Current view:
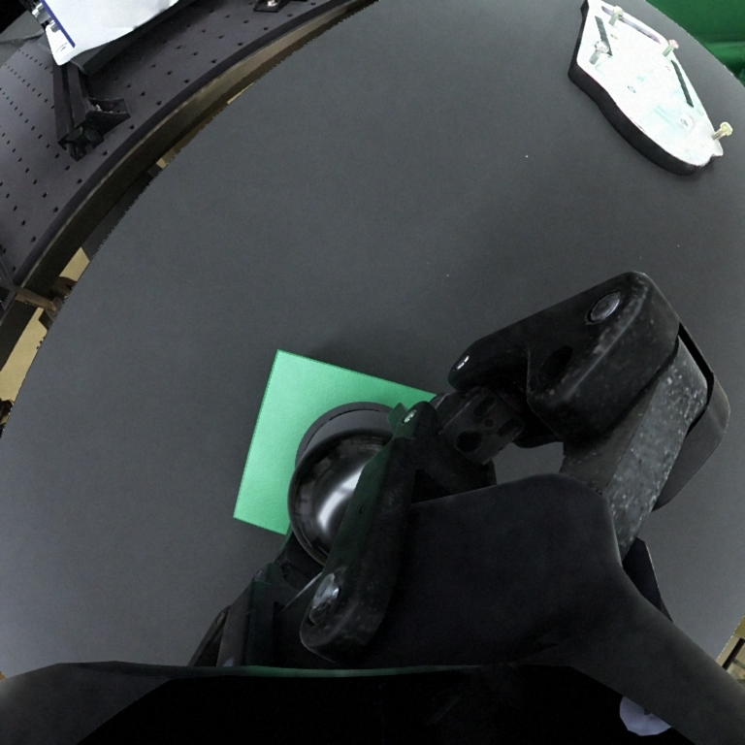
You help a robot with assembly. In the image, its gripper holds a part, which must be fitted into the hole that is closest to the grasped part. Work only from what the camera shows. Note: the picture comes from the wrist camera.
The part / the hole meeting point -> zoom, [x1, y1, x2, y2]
[270, 340, 510, 580]
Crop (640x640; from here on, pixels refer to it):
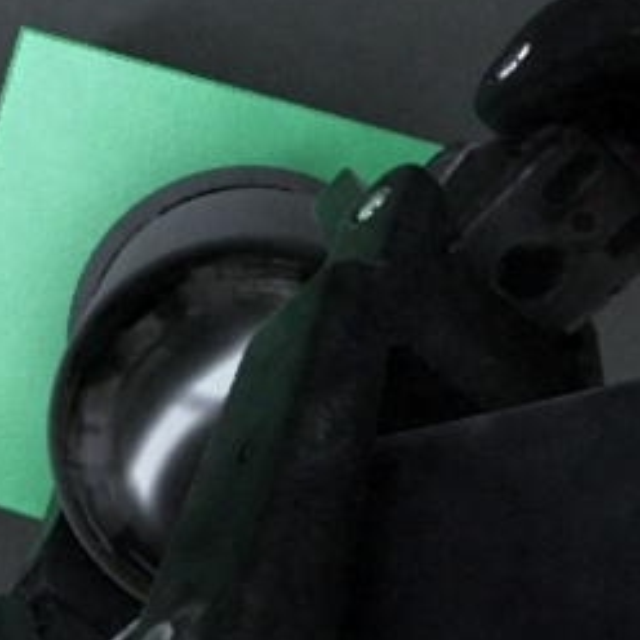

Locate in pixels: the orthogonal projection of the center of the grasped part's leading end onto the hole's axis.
(250,354)

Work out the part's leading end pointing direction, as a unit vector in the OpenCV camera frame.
[-0.02, -0.05, 1.00]

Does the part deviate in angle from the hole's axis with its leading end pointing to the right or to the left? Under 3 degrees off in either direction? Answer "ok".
ok

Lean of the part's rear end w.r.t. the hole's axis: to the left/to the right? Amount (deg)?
1 degree left

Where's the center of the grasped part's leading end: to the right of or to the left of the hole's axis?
right

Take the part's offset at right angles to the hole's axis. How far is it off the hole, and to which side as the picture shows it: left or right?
1 mm to the right

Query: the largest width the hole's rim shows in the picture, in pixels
328

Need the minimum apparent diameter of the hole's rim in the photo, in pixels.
318

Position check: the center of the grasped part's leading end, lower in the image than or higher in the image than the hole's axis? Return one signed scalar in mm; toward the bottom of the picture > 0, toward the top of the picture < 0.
0

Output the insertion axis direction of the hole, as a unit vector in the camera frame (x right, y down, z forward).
[-0.04, 0.09, 0.99]

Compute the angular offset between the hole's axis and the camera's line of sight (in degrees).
10

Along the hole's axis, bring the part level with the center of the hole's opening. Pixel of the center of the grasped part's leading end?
(254,348)

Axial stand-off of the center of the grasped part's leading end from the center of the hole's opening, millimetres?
Hard to tell when looking along the axis: probably 0 to 12 mm. A look from the side would help.

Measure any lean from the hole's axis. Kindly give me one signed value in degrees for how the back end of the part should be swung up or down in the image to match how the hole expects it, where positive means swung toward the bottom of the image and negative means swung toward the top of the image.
-8°

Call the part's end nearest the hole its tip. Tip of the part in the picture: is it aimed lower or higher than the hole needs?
higher

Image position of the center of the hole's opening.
(249,348)
